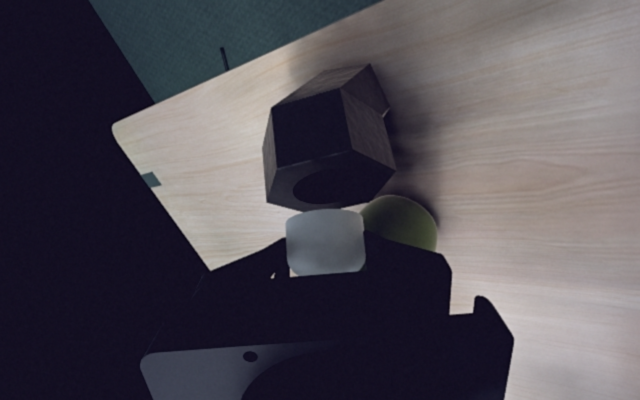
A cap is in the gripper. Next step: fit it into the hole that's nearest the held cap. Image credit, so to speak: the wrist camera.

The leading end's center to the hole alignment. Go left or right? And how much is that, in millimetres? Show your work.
Leading end at (324, 221), hole at (329, 188)
Gap along the axis ≈ 24.2 mm
Pushed straight in, it lands at (318, 183)
Its miss has a component of 10.6 px left
Scale that way ≈ 1.67 px/mm
Offset = 10.6 / 1.67 = 6.3 mm
=> right, 6.3 mm
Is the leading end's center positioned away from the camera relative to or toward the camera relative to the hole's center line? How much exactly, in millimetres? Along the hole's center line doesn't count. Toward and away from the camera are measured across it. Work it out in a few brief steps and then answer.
Leading end at (324, 221), hole at (329, 188)
Gap along the axis ≈ 24.2 mm
Pushed straight in, it lands at (318, 183)
Its miss has a component of 5.9 px toward the camera
Scale that way ≈ 0.76 px/mm
Offset = 5.9 / 0.76 = 7.8 mm
=> toward, 7.8 mm
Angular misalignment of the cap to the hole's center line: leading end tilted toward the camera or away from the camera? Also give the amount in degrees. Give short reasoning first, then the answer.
Leading end at (324, 221)
20 mm back along its center line: (326, 256)
If it were straight, that would be at (329, 255)
The difference has a component of 0.6 px away from the camera
At about 0.52 px/mm, that's 0.6 / 0.52 = 1.2 mm
Its back end leans asin(1.2 / 20) = 3° that way, so its leading end points toward the camera
=> toward, 3°
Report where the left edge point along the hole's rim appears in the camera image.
(293, 193)
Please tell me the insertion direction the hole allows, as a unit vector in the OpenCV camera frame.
[-0.14, -0.90, 0.42]
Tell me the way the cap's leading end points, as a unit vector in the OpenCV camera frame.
[-0.06, -0.93, 0.36]
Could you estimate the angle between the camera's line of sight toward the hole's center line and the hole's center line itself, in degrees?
63°
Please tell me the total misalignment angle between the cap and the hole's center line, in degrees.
6°
